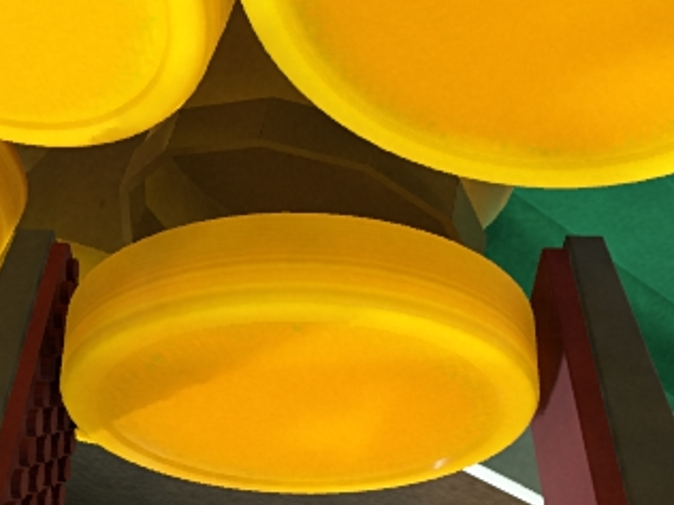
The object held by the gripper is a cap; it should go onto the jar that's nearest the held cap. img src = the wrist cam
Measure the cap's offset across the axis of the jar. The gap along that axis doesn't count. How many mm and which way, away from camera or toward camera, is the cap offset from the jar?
6.7 mm toward the camera.
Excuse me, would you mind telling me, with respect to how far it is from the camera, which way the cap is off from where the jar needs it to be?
Too near the camera
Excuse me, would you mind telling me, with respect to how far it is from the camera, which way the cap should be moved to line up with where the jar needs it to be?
Farther from the camera
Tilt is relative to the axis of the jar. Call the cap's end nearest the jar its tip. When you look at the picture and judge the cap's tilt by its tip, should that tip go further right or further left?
The tip should go further right.
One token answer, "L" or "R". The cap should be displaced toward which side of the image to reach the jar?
L
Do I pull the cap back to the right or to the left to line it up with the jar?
left
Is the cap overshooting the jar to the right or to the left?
right
